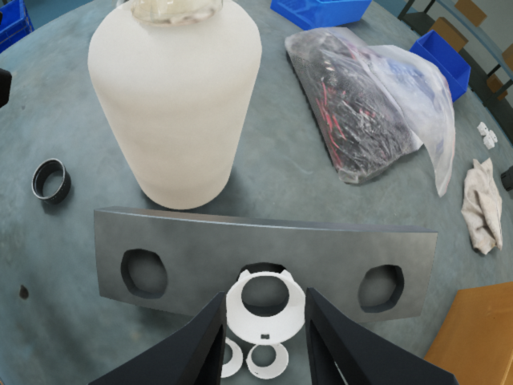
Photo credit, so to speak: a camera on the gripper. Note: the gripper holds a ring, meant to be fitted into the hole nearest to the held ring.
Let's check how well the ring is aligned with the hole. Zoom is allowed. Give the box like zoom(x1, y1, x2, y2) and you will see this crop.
zoom(200, 230, 320, 350)
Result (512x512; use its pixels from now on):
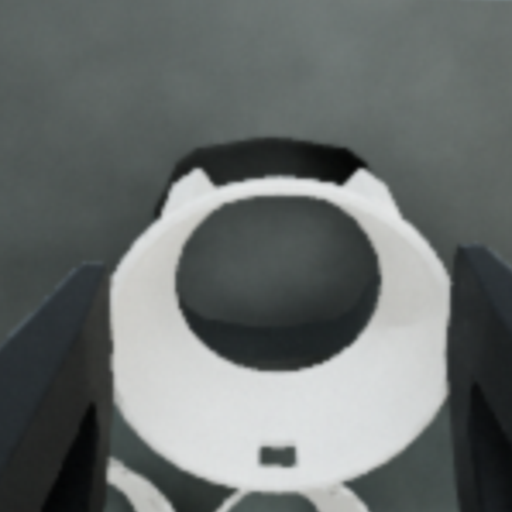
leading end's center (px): (278, 284)
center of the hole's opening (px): (271, 253)
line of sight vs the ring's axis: 24°
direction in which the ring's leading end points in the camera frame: [0.02, -0.01, 1.00]
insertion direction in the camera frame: [0.03, -0.04, 1.00]
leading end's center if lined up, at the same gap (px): (271, 323)
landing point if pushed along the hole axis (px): (277, 218)
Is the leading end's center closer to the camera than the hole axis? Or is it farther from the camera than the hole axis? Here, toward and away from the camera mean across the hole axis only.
closer
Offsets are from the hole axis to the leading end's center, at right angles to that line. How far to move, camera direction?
5.4 mm away from the camera.
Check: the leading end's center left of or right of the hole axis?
right
